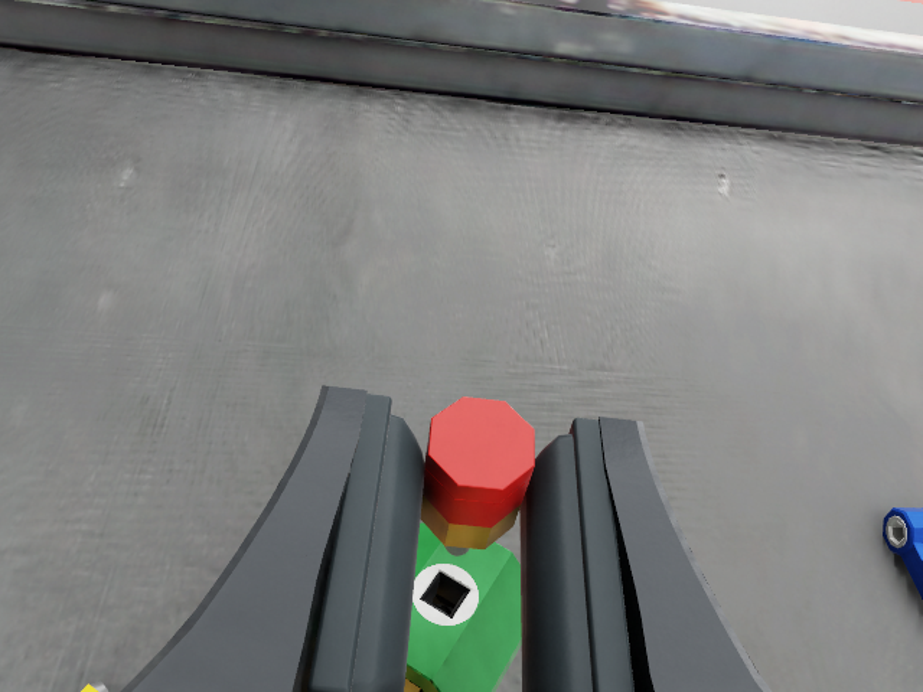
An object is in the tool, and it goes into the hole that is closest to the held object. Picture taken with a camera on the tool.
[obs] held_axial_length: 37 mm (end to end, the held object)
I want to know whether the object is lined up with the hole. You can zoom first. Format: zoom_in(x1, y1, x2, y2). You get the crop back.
zoom_in(280, 350, 560, 630)
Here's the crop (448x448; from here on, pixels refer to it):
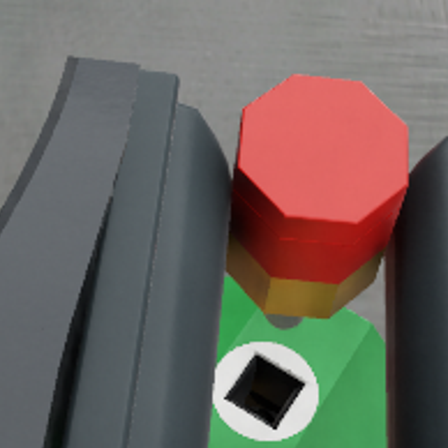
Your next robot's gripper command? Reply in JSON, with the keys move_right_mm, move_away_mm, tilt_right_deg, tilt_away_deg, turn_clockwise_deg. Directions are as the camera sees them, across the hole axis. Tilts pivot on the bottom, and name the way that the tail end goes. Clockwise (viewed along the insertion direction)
{"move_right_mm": 0.1, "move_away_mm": -2.9, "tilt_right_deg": 0, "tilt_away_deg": 7, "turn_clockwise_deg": 0}
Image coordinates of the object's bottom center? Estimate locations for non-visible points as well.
(282, 316)
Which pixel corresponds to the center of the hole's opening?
(265, 390)
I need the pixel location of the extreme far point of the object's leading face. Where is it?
(286, 298)
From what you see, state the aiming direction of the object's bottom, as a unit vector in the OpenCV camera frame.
[-0.11, 0.63, 0.77]
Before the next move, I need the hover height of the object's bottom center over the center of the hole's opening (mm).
11.9 mm
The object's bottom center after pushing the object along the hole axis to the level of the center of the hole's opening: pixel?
(269, 368)
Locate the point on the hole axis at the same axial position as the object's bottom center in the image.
(278, 337)
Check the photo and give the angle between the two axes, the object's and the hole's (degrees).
7°
